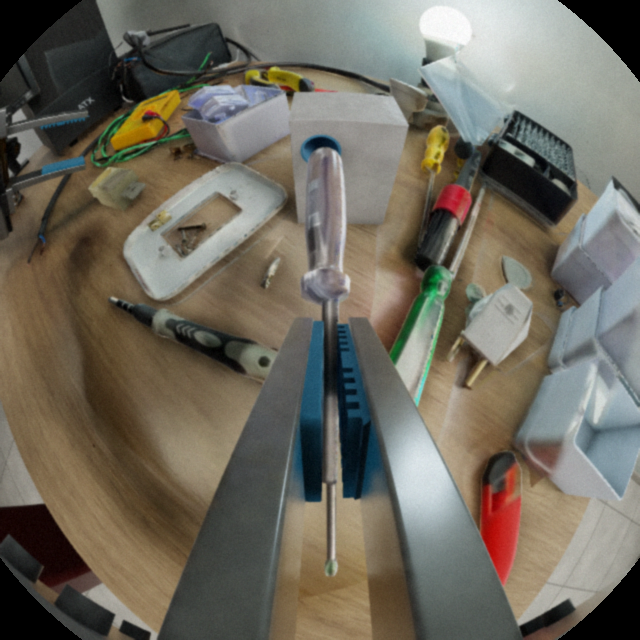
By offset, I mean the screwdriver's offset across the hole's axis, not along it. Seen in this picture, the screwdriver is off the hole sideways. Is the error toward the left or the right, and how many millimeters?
Toward the right, 2 mm
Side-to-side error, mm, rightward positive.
2 mm
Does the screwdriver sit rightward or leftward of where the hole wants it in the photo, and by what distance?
Rightward, 2 mm
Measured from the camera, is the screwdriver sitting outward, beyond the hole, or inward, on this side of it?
Inward
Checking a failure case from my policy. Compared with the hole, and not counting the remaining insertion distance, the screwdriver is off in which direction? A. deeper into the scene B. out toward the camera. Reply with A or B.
B
